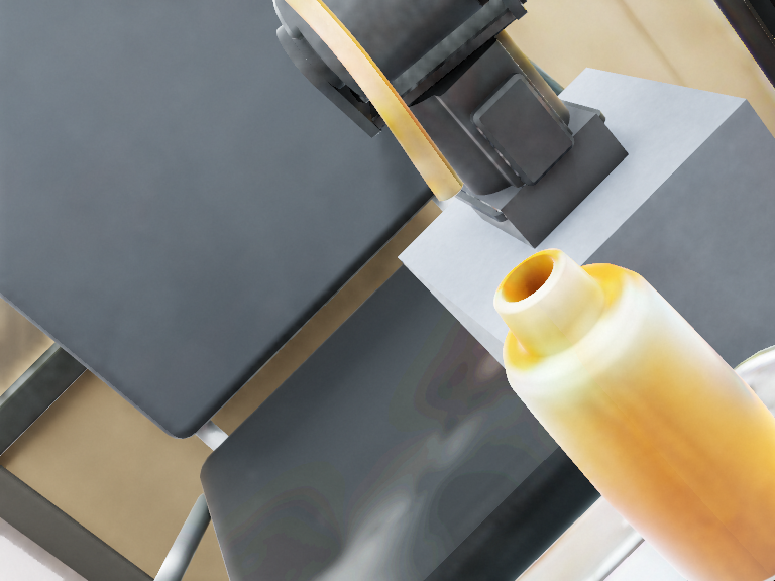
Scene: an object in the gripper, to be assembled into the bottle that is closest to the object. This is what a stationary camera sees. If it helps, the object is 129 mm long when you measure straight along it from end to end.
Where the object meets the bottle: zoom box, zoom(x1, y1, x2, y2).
zoom(280, 90, 600, 410)
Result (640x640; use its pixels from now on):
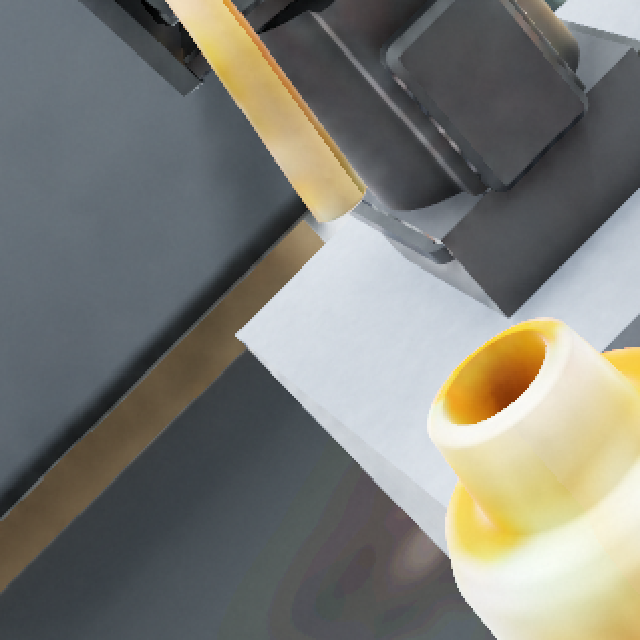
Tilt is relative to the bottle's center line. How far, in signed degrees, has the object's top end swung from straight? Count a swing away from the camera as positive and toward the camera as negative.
+9°
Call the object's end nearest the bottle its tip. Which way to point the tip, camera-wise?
Away from the camera.
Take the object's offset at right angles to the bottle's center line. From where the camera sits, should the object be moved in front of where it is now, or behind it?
in front
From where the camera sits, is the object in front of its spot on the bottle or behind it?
behind
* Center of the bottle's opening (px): [494, 378]
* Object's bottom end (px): [347, 208]
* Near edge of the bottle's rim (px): [515, 401]
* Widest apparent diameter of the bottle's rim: 125 px
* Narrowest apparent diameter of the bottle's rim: 60 px
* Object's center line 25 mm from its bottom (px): [202, 40]
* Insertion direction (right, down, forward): [0.64, 0.65, 0.41]
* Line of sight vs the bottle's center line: 61°
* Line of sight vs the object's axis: 76°
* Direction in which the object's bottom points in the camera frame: [0.65, 0.71, 0.26]
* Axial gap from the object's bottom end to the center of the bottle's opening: 27.2 mm
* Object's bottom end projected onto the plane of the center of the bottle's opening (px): [490, 368]
